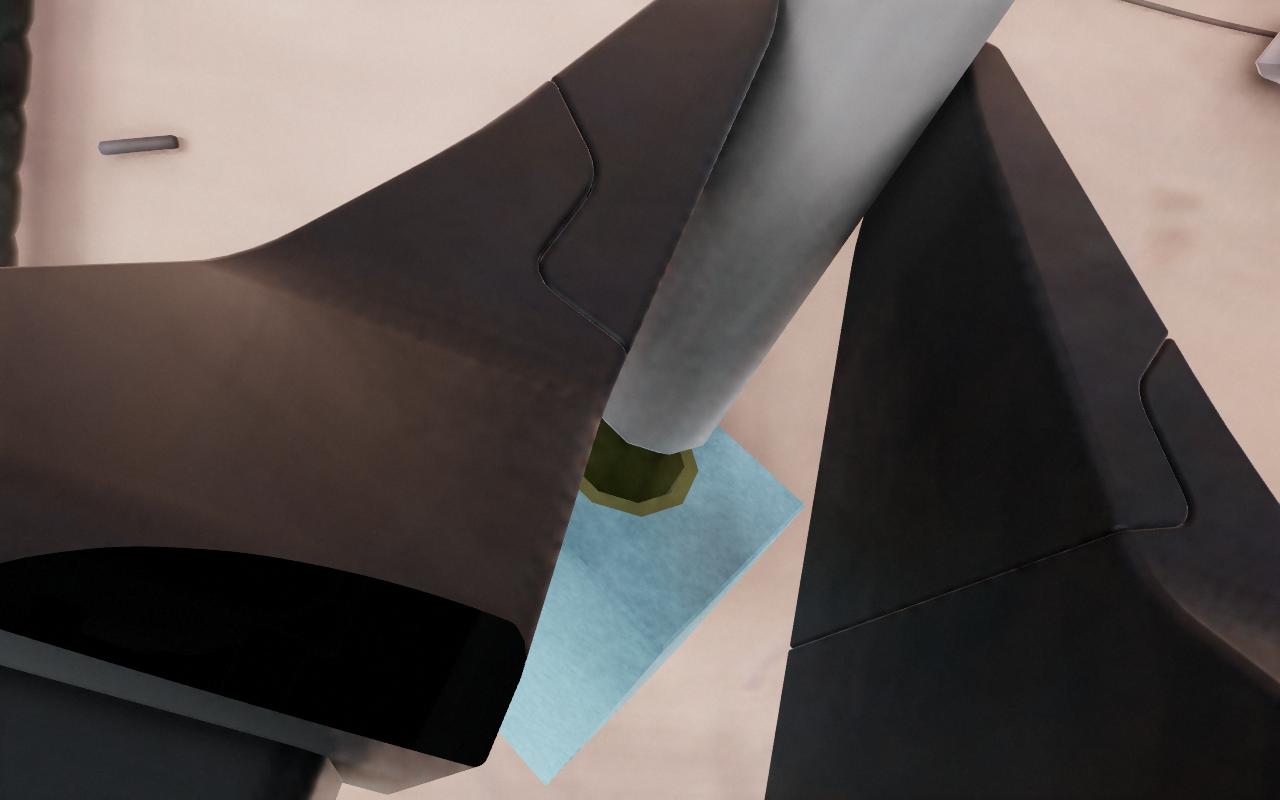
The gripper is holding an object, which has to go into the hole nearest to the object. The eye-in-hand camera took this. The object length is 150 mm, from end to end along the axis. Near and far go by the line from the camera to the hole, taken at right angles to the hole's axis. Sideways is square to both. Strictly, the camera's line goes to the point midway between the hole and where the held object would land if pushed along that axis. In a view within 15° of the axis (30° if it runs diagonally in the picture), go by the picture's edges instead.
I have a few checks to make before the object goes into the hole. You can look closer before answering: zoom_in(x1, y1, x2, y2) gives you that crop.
zoom_in(350, 0, 1020, 670)
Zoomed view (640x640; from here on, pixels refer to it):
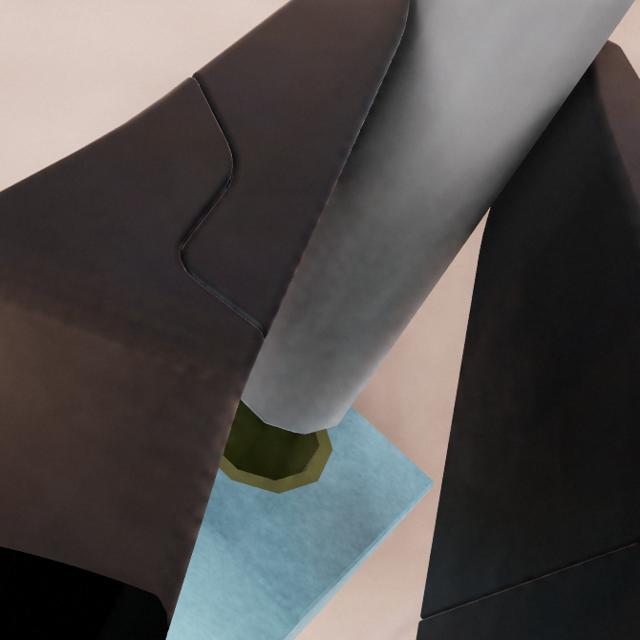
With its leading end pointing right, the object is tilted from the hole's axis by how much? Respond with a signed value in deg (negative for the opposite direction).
-1
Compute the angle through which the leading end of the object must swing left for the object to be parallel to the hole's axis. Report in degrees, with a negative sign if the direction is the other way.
-1
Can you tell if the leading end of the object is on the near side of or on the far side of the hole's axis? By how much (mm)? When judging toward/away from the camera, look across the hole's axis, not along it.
2.8 mm to the near side
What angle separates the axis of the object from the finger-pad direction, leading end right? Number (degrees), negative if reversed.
-1
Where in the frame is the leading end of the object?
(283, 392)
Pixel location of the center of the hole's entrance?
(262, 428)
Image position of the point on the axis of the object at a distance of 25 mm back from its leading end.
(365, 254)
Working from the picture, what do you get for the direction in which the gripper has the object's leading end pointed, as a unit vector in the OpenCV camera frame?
[-0.36, 0.62, 0.70]
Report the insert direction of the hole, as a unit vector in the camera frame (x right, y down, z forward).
[-0.35, 0.64, 0.69]
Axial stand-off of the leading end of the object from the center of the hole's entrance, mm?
10.9 mm
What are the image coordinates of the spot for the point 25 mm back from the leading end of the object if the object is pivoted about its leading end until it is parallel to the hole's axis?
(364, 251)
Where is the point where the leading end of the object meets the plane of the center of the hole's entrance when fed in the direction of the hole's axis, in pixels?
(255, 440)
